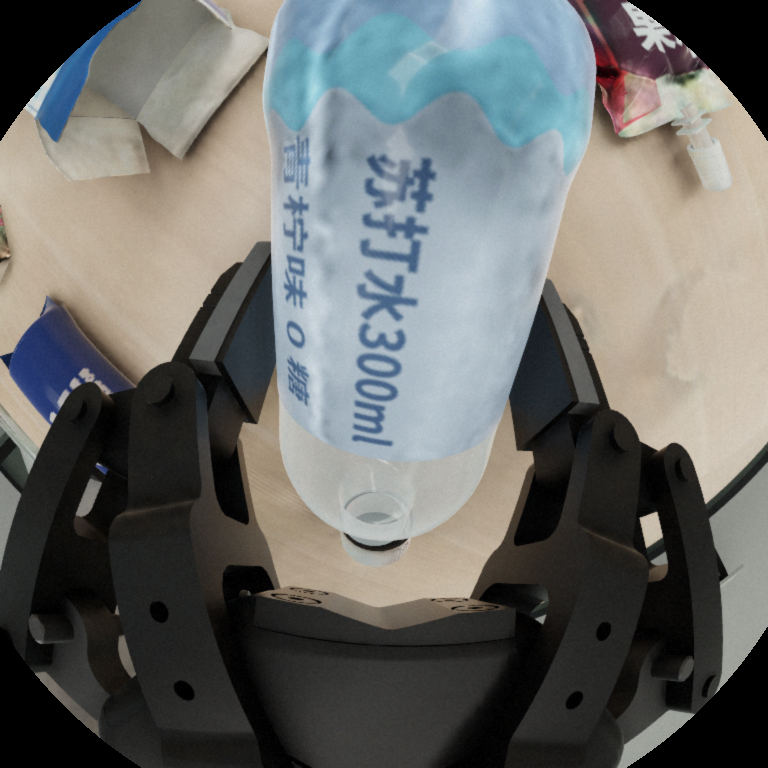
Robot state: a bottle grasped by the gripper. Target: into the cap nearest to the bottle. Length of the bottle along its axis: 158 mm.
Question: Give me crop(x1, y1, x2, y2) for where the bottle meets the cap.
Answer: crop(260, 280, 550, 570)
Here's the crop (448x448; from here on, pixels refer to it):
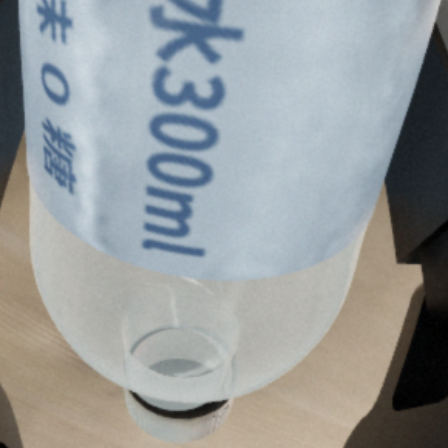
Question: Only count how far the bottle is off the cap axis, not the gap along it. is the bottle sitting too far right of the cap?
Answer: no
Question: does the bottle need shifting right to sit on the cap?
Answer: yes
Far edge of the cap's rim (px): (183, 328)
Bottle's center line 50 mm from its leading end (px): (194, 230)
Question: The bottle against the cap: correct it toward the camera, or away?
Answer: away
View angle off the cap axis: 32.7°
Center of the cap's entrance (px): (181, 368)
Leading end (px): (175, 367)
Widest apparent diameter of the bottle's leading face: 99 px
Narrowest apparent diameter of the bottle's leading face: 82 px
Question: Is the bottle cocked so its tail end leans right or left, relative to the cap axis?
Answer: Right
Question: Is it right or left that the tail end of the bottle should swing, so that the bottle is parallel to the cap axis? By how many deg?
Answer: Left, 2.4°
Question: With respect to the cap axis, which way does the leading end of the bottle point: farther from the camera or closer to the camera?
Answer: Farther
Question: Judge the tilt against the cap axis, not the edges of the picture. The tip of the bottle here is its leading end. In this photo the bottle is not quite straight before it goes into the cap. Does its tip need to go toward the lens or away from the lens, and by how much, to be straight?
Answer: Toward the lens, 2.6°
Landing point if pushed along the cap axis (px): (174, 373)
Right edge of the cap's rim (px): (232, 371)
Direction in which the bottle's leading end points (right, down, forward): [-0.09, 0.81, 0.58]
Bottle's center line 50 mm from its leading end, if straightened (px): (184, 221)
